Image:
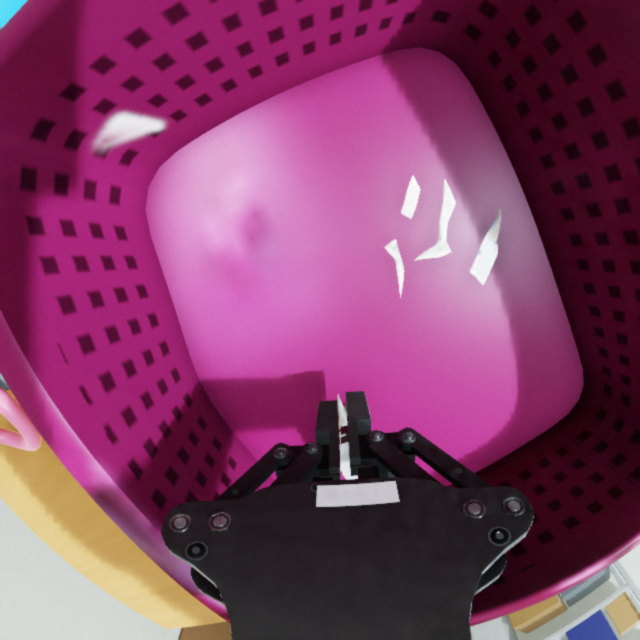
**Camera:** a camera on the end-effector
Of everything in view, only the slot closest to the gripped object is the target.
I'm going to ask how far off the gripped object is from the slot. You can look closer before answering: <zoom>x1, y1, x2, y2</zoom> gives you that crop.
<zoom>290, 360, 390, 460</zoom>
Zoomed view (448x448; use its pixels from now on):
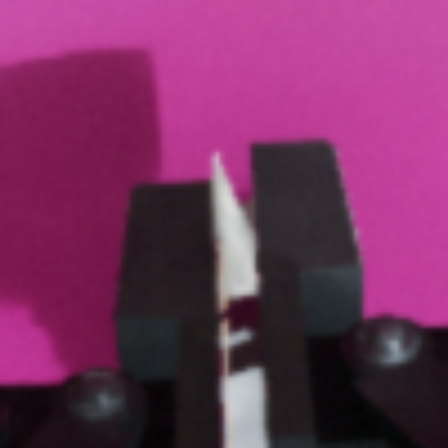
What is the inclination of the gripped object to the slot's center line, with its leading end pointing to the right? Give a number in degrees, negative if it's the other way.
-13.2
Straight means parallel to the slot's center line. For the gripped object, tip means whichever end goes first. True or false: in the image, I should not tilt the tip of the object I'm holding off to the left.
True
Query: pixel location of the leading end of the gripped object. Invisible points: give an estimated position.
(240, 296)
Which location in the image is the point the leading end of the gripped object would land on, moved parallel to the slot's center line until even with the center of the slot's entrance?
(261, 338)
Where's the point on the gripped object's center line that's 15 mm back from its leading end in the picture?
(217, 160)
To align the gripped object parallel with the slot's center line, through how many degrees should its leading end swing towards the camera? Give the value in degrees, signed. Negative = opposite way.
7.7
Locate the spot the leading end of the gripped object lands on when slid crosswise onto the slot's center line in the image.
(208, 299)
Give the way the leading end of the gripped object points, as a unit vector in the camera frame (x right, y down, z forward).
[0.17, 0.93, 0.32]
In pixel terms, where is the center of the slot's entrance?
(229, 340)
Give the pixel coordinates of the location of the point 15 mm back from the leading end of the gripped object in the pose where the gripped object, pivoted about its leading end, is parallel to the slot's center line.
(174, 164)
